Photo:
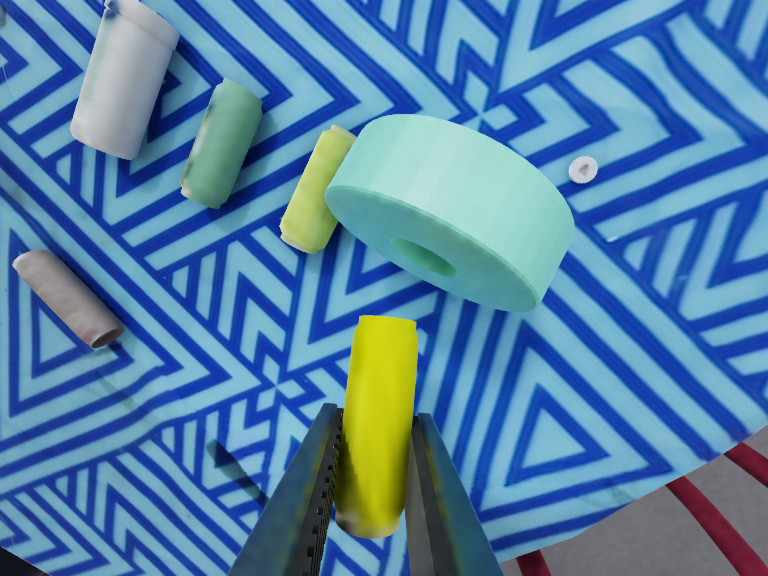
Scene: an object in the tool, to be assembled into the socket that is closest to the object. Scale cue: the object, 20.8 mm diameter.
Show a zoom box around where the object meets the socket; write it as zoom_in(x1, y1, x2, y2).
zoom_in(230, 136, 670, 576)
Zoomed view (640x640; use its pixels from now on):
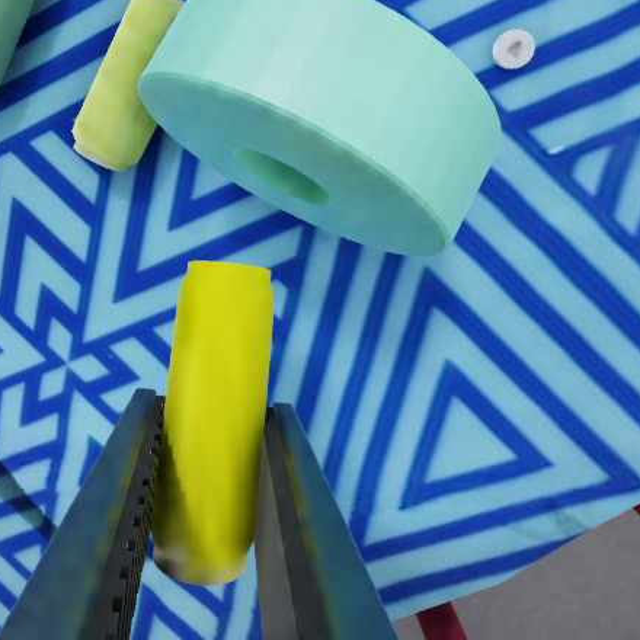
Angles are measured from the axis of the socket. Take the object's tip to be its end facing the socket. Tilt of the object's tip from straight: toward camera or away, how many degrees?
Away, 5.3°
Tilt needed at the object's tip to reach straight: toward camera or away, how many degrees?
Toward, 5.3°
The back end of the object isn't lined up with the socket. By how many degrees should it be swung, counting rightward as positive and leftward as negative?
-23.0°
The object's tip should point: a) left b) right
b
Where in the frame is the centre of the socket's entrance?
(281, 177)
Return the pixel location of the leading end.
(229, 267)
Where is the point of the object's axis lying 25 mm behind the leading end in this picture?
(217, 386)
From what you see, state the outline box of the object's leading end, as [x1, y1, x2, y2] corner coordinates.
[188, 260, 271, 272]
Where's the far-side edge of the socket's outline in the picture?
(275, 187)
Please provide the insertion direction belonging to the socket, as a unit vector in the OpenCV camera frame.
[0.49, -0.87, 0.09]
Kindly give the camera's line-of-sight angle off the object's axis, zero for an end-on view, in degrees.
84.5
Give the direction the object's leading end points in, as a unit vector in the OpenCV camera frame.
[0.11, -0.98, 0.19]
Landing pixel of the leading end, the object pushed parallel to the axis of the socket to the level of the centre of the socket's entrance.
(280, 175)
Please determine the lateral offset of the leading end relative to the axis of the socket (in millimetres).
1.9
